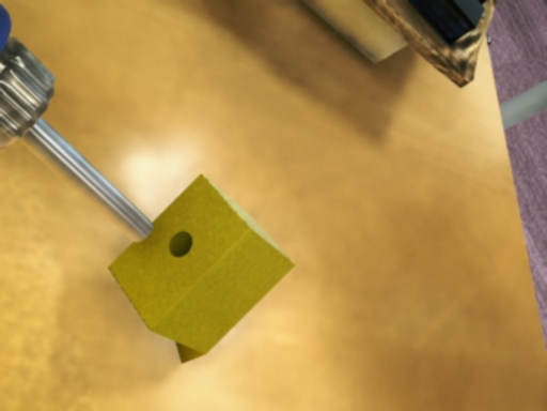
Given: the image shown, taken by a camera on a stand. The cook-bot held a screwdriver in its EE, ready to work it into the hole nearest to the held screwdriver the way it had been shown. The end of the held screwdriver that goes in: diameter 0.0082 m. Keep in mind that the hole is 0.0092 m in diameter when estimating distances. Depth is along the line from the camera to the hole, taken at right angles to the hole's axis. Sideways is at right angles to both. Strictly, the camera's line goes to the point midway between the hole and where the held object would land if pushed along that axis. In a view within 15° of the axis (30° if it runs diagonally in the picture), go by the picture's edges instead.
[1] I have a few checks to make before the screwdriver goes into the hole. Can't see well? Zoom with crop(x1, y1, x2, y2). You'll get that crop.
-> crop(60, 120, 270, 330)
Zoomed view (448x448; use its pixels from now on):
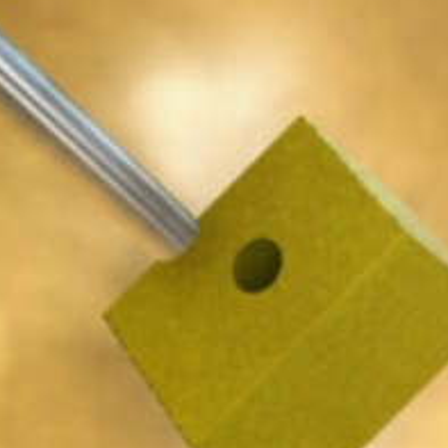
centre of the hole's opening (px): [257, 265]
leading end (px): [175, 238]
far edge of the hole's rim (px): [237, 253]
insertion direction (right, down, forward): [0.42, 0.39, 0.82]
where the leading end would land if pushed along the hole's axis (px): [275, 300]
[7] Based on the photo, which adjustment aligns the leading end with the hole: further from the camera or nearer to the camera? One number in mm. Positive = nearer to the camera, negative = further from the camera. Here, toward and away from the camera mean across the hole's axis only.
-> -7
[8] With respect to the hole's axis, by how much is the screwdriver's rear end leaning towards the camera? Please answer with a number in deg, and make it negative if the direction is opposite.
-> -11
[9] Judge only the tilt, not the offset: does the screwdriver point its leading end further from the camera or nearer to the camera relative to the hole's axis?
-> nearer
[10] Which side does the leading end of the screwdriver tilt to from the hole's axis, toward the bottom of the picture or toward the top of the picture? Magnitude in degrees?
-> 8° down
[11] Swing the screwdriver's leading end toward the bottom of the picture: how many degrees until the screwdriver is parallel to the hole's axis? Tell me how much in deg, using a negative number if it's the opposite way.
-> -8
